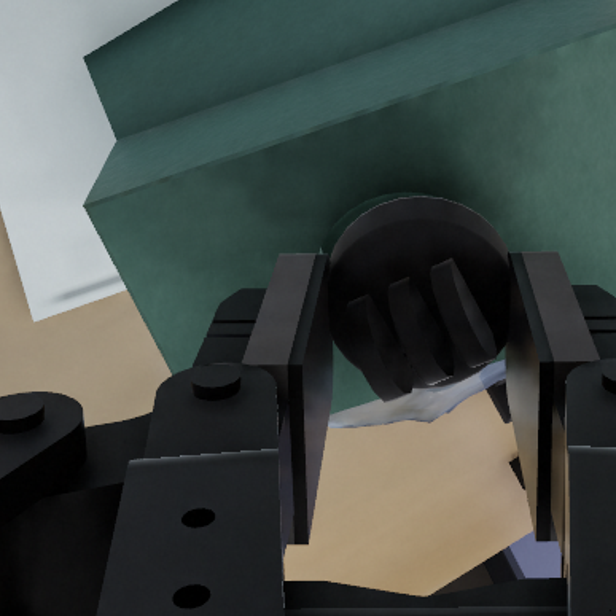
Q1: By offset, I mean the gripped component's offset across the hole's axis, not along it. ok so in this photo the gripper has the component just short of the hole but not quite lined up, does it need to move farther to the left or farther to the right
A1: farther to the left
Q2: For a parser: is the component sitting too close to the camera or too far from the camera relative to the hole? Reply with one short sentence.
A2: It is too close to the camera.
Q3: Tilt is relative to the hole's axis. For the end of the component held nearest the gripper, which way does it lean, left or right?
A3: left
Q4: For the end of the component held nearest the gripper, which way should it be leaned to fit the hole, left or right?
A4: right
